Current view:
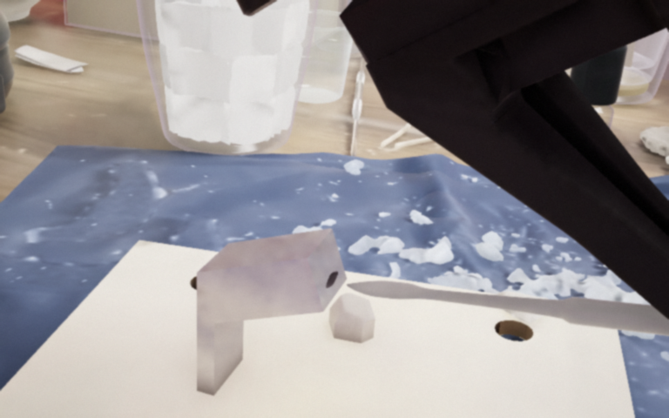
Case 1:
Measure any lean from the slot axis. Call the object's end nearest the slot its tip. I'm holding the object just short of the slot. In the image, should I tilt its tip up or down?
Down
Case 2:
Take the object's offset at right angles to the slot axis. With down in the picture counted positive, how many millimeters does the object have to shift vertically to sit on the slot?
-1.6 mm
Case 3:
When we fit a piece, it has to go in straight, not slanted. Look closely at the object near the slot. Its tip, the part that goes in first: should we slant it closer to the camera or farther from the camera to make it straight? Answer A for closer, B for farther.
A
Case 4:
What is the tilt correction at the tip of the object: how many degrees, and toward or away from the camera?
5° toward the camera
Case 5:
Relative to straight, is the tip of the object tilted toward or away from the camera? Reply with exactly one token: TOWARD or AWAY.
AWAY
